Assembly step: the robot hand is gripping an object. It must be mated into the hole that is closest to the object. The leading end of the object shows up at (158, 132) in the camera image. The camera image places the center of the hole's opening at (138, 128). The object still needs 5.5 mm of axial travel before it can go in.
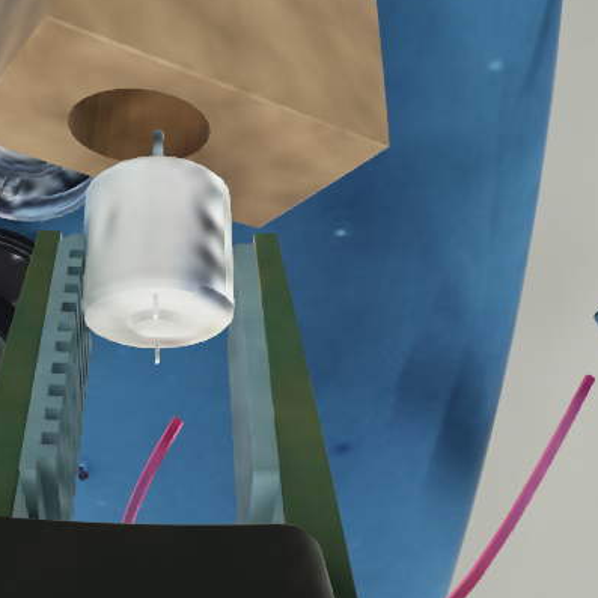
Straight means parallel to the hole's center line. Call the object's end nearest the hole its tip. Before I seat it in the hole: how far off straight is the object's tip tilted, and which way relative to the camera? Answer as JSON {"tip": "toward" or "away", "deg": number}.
{"tip": "away", "deg": 5.9}

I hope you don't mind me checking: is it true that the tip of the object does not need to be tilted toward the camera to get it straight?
No

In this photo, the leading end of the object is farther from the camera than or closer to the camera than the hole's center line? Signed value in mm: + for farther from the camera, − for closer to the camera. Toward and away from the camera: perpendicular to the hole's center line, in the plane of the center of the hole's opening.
-8
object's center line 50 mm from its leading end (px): (155, 405)
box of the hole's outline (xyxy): [67, 88, 210, 163]
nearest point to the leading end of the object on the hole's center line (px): (136, 153)
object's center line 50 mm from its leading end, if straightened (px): (134, 413)
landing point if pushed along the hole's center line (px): (160, 106)
